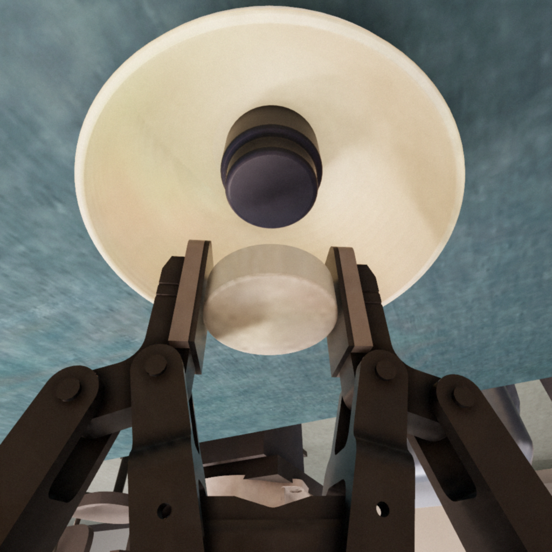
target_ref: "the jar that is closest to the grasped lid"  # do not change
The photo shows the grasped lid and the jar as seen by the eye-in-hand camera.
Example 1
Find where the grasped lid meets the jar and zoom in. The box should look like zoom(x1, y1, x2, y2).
zoom(110, 90, 390, 370)
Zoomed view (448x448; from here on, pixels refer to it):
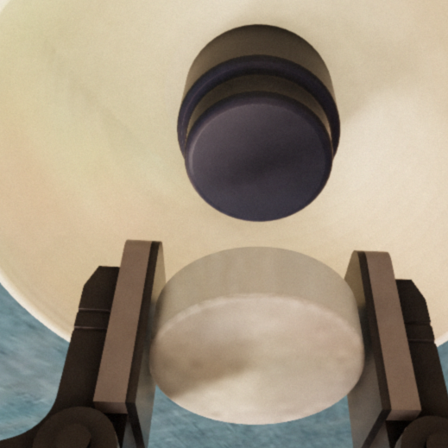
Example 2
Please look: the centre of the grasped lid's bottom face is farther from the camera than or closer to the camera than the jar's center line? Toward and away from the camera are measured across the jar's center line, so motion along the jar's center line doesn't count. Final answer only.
Farther
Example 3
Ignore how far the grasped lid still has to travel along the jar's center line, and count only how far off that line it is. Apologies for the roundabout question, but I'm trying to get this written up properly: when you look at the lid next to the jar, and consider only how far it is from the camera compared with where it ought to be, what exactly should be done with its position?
Move it closer to the camera
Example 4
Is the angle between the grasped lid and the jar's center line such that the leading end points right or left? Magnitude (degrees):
Left, 1 degree
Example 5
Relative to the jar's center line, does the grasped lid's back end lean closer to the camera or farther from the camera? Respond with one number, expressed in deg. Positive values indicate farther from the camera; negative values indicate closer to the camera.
1
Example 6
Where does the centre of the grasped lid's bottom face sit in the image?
(256, 319)
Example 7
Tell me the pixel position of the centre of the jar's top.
(258, 166)
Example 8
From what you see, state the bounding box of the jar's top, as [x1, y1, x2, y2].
[184, 97, 332, 223]
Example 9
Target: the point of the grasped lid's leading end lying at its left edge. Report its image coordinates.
(155, 320)
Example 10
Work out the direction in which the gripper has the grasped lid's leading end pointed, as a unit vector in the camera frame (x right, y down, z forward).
[-0.02, -0.73, 0.68]
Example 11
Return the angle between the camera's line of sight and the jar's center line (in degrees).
33 degrees
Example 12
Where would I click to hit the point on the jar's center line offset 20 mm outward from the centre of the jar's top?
(258, 221)
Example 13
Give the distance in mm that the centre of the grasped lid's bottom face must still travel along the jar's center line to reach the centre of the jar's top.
37 mm
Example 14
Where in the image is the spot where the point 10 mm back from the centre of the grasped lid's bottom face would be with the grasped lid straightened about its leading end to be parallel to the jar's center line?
(256, 359)
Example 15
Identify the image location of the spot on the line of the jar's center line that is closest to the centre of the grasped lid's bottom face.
(258, 278)
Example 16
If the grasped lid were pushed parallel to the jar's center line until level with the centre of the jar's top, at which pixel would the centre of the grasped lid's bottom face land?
(256, 206)
